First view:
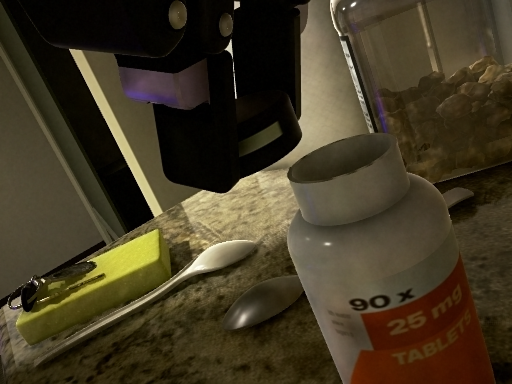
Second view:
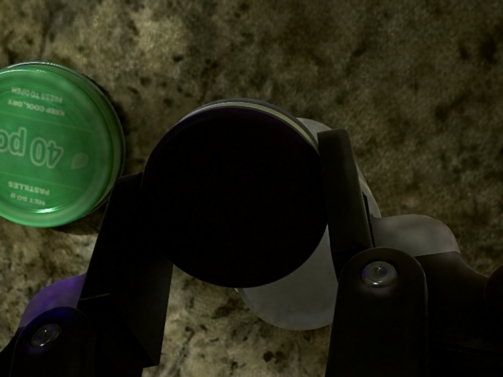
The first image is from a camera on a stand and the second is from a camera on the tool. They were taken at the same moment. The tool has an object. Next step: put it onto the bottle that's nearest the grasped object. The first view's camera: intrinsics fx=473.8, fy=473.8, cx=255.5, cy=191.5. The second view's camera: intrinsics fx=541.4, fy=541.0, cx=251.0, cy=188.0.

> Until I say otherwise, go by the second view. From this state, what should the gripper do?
Tilt the object's back end 2.8° nearer to the camera, pivoting on its leading end. Shift the object 16.2 mm to the right and 24.3 mm further from the camera. Then slide it straight on.
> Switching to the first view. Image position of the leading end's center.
[243, 155]
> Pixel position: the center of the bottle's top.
[340, 156]
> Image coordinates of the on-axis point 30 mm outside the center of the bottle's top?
[306, 61]
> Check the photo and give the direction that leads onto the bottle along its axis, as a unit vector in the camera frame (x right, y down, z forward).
[0.37, 0.87, 0.32]
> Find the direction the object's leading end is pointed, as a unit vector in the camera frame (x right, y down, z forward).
[0.36, 0.86, 0.37]
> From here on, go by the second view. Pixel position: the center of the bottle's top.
[299, 271]
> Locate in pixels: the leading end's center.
[241, 184]
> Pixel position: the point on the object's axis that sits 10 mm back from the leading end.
[235, 198]
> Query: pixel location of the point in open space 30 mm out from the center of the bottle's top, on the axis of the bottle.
[301, 332]
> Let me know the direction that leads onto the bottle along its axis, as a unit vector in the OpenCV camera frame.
[0.07, -0.27, 0.96]
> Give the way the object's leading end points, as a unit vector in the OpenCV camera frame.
[0.10, -0.31, 0.94]
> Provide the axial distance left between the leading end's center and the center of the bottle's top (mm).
9.1
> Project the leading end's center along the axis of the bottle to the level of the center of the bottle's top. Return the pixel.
[244, 174]
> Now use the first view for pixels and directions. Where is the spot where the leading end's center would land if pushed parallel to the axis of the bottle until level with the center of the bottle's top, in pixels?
[253, 181]
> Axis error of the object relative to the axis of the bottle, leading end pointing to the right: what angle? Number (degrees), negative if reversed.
-0.4
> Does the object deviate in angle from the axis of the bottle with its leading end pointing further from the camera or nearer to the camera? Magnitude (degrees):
3.2° further
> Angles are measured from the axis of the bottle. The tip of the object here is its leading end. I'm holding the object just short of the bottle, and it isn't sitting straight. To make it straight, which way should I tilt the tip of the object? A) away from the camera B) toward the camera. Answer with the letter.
B
